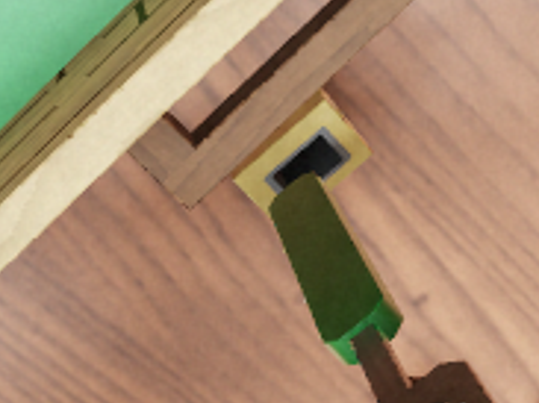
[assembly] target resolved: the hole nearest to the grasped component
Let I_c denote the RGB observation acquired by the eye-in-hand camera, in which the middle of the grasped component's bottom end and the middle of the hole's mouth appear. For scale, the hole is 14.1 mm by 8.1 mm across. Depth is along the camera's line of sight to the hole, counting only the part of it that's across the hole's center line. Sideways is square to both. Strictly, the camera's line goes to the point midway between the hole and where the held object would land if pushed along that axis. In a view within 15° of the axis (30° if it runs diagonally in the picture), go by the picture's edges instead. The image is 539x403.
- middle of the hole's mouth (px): [307, 168]
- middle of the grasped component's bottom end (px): [297, 195]
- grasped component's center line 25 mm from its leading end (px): [321, 244]
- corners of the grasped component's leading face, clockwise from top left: [268, 200], [307, 169], [325, 190], [287, 221]
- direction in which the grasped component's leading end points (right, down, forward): [-0.16, -0.24, 0.96]
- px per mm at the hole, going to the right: 4.7
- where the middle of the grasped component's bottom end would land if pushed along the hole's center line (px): [283, 170]

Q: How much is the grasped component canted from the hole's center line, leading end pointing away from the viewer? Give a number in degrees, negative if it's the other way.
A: 1
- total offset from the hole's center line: 5.2 mm
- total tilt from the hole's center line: 1°
